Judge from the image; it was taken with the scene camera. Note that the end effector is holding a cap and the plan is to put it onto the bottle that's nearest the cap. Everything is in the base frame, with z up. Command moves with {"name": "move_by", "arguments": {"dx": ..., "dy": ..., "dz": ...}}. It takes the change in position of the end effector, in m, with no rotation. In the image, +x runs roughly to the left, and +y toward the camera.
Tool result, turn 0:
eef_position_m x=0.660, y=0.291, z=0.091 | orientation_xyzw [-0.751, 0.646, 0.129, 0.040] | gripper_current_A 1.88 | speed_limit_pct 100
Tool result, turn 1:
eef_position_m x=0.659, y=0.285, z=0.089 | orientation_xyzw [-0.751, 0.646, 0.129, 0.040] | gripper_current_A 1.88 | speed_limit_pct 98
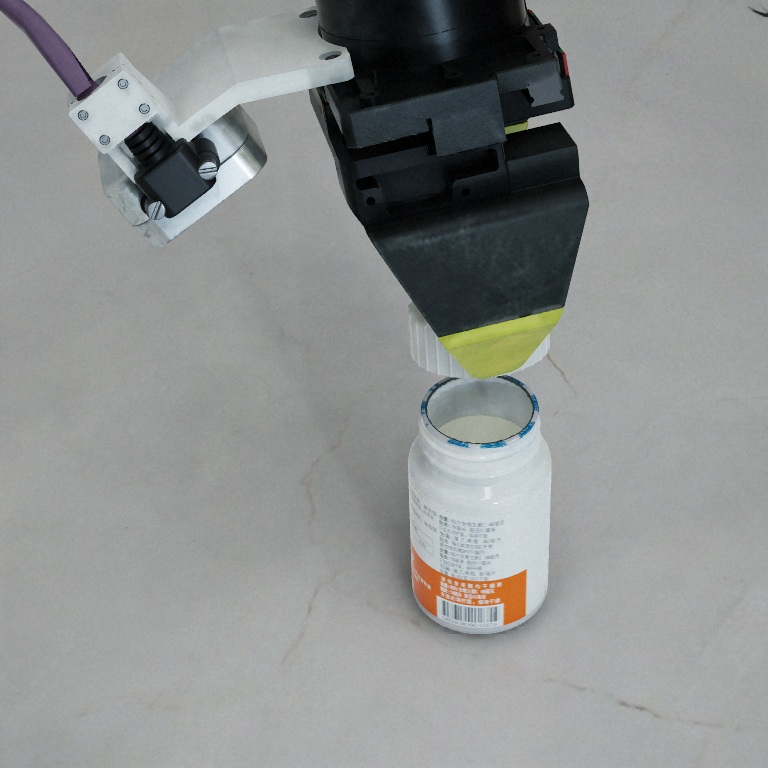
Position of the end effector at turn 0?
x=0.660, y=0.291, z=0.091

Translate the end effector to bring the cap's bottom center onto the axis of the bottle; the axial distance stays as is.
{"name": "move_by", "arguments": {"dx": 0.001, "dy": 0.013, "dz": 0.000}}

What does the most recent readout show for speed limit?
98%
